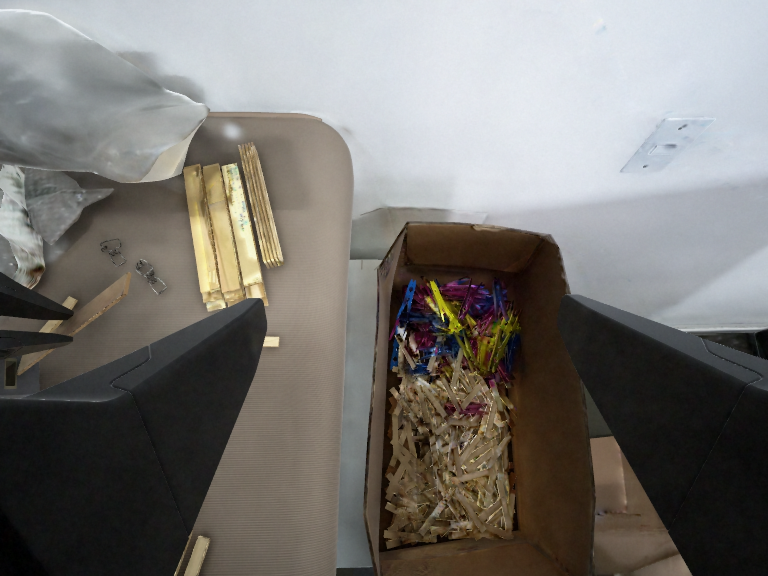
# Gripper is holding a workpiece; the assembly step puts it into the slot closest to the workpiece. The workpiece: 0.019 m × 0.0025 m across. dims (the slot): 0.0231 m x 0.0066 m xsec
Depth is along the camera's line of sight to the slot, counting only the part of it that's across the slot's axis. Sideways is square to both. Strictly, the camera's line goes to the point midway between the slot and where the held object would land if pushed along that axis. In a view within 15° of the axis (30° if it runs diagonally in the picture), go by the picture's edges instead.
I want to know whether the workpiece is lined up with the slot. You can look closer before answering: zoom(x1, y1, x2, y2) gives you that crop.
zoom(0, 330, 100, 430)
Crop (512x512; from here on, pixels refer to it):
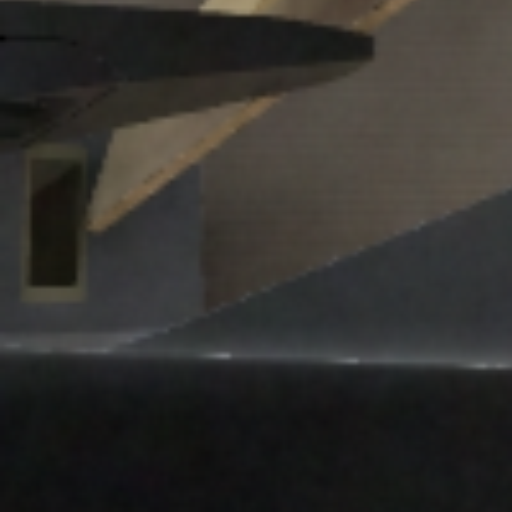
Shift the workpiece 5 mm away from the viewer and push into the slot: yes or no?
No. That move goes the wrong way. Tilt the workpiece's back end 7° away from the viewer, pivoting on its leading end. Turn it 12° anticlockwise, as seen from its back end. Shift the workpiece 5 mm toward the viewer. Then slide it straight in.
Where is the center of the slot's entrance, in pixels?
[54, 221]
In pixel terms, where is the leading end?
[108, 178]
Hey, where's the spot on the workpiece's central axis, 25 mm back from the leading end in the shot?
[174, 128]
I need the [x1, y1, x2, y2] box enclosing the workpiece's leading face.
[81, 126, 134, 232]
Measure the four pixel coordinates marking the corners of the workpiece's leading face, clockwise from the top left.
[116, 126], [134, 129], [100, 232], [81, 230]
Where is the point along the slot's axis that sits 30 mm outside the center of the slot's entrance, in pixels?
[155, 150]
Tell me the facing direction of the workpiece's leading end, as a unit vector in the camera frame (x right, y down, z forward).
[-0.82, 0.42, 0.39]
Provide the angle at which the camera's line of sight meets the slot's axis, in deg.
31
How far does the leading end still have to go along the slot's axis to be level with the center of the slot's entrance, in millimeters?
10 mm
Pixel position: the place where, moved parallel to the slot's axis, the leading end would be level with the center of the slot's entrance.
[77, 200]
